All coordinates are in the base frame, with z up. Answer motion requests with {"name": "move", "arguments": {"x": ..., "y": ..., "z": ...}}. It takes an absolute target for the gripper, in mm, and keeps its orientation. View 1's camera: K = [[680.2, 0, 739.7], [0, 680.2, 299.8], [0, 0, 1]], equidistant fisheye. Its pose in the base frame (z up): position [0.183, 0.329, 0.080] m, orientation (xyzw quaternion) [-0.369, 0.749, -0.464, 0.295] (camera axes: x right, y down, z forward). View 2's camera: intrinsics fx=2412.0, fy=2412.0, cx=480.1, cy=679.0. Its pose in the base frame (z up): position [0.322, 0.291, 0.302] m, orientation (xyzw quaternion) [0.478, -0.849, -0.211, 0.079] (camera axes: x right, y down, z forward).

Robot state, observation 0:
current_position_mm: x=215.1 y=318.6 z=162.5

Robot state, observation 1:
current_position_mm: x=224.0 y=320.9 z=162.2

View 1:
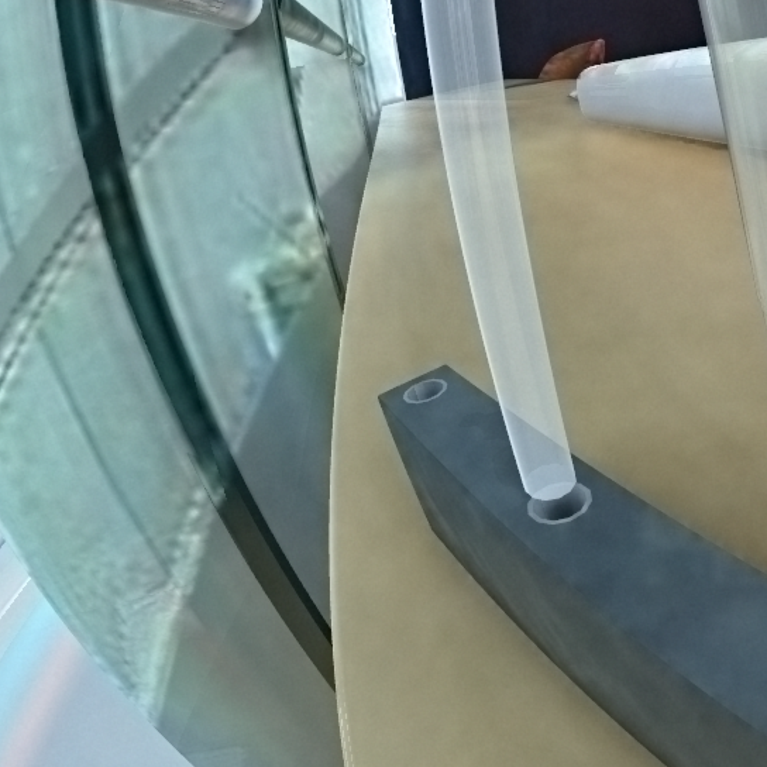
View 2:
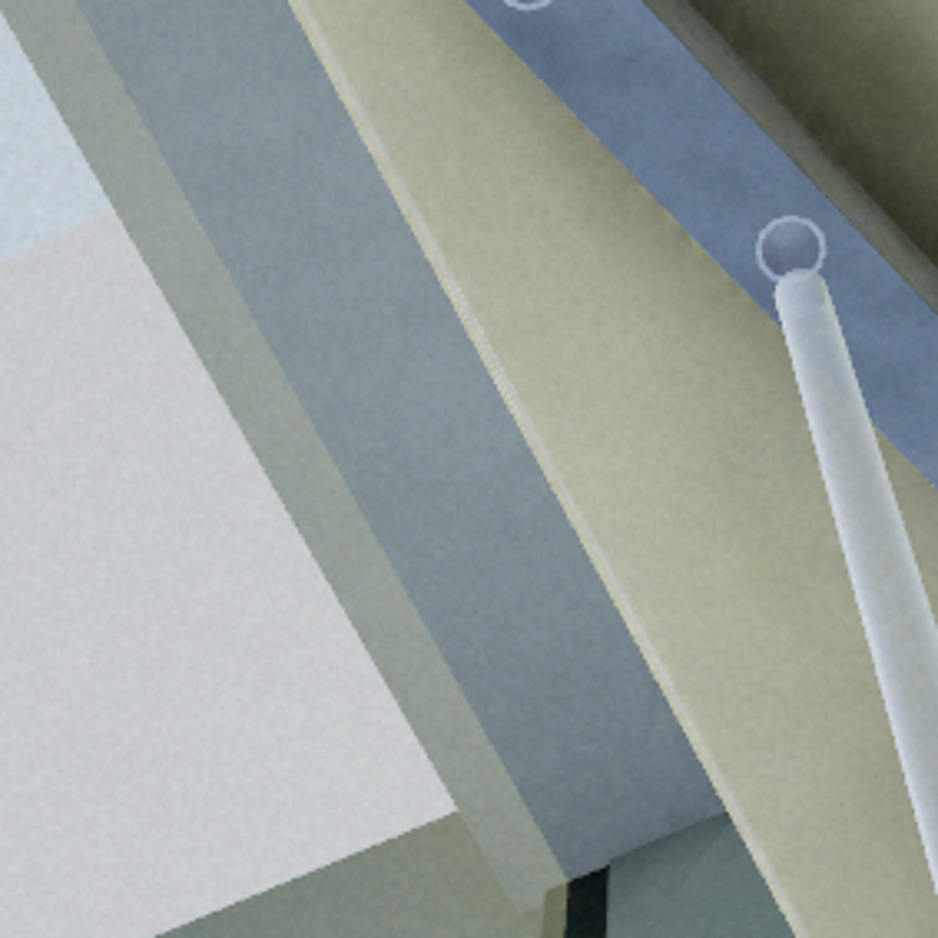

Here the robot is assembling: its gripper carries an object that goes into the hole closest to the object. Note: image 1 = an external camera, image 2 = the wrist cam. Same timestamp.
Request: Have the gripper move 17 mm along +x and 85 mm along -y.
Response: {"name": "move", "arguments": {"x": 241.0, "y": 235.9, "z": 162.2}}
